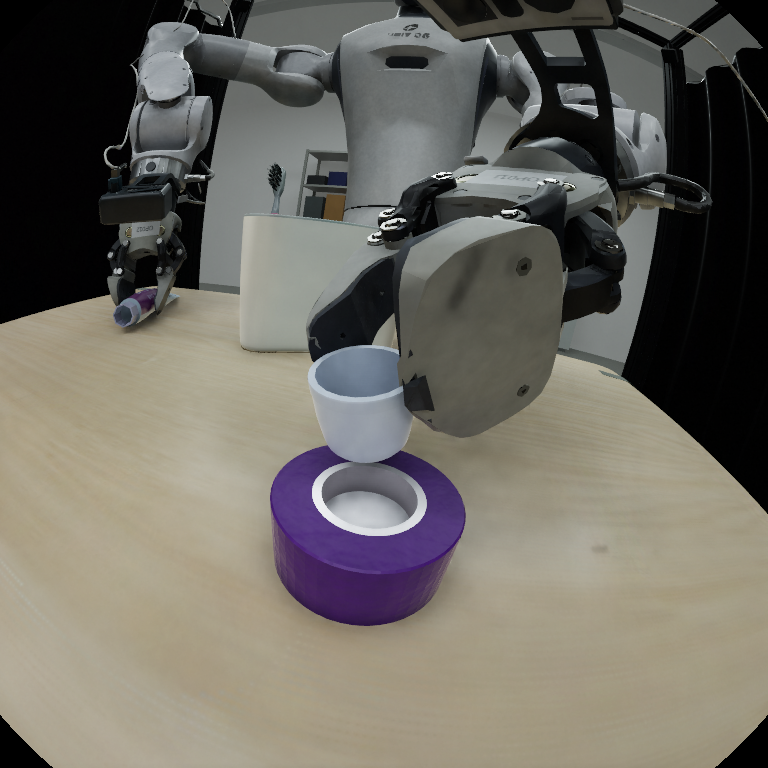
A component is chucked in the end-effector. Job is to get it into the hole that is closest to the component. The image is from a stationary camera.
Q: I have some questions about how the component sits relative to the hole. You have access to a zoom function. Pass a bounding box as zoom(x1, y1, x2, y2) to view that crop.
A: zoom(240, 260, 520, 540)
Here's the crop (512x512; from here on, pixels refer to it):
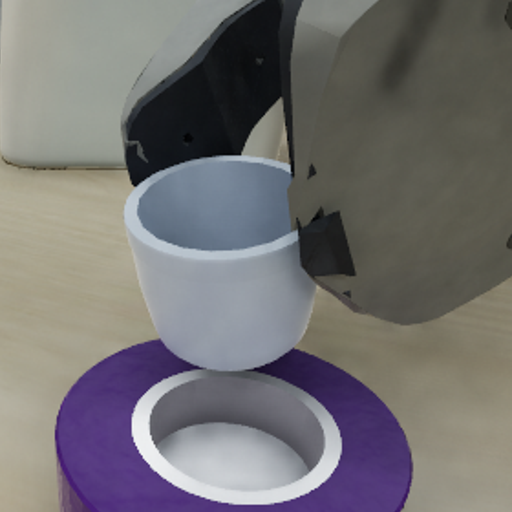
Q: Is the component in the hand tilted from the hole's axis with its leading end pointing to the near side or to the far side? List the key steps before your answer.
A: If it were straight, the component would be seen about 60° from end-on
It's seen about 49° from end-on
Its top leans 60 - 49 = 11° to the near side, so its leading end points to the far side
So: Far side
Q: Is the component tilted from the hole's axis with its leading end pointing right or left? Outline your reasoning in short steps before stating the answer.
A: Leading end at (232, 320)
20 mm back along its center line: (225, 216)
If it were straight, that would be at (249, 206)
The difference has a component of 21.5 px left
At about 6.75 px/mm, that's 21.5 / 6.75 = 3.2 mm
Its top leans asin(3.2 / 20) = 9° that way, so its leading end points right
So: Right
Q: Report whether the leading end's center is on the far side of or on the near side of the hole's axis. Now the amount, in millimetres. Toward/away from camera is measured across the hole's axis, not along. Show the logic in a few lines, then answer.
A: Leading end at (232, 320), hole at (237, 428)
Gap along the axis ≈ 13.6 mm
Pushed straight in, it lands at (222, 387)
Its miss has a component of 38.3 px to the far side
Scale that way ≈ 3.63 px/mm
Offset = 38.3 / 3.63 = 10.6 mm
So: Far side, 10.6 mm
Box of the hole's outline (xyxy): [149, 376, 325, 491]
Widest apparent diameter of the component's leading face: 152 px
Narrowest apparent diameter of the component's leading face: 99 px
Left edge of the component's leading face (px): (158, 317)
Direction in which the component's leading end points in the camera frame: [0.02, 0.84, 0.54]
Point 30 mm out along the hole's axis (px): (266, 260)
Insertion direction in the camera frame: [-0.15, 0.92, 0.37]
